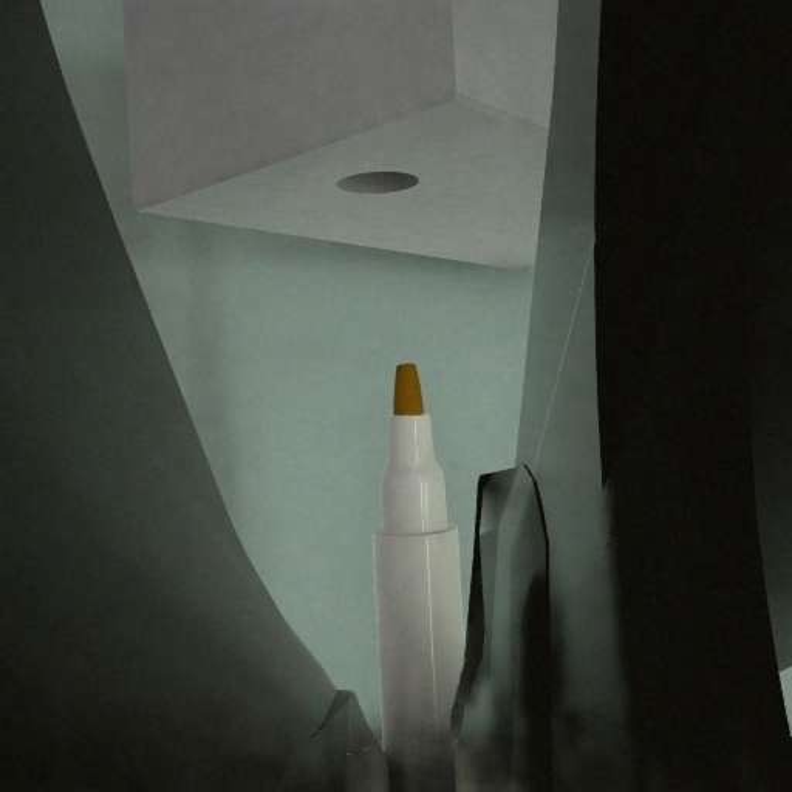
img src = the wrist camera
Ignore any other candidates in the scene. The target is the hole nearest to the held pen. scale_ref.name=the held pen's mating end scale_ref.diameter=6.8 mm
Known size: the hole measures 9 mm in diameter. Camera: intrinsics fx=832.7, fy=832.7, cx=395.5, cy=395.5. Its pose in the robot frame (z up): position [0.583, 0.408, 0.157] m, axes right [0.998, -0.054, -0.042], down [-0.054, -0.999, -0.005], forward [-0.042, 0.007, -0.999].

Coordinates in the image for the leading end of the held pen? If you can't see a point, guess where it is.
(406, 363)

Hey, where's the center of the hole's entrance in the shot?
(377, 183)

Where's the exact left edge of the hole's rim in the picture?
(336, 185)

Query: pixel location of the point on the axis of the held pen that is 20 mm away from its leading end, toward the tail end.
(416, 554)

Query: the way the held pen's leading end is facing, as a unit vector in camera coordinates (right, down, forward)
[-0.05, -1.00, -0.01]

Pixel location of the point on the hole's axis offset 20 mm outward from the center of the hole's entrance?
(387, 367)

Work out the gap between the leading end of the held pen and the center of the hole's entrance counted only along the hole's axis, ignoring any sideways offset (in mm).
19.8

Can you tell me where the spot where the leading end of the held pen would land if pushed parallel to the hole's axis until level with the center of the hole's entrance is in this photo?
(395, 175)

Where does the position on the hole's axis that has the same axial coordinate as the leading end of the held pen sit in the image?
(387, 365)

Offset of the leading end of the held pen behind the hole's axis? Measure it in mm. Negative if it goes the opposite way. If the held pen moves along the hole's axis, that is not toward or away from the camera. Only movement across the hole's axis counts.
-2.7

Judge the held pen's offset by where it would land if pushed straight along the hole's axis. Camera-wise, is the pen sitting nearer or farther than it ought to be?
nearer

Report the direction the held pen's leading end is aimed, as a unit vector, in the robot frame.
[0.00, 1.00, 0.02]

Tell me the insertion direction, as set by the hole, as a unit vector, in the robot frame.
[0.00, 1.00, 0.00]

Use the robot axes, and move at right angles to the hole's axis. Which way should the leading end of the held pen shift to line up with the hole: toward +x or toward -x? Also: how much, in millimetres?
2.1 mm -x

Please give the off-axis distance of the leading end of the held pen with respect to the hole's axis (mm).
3.3
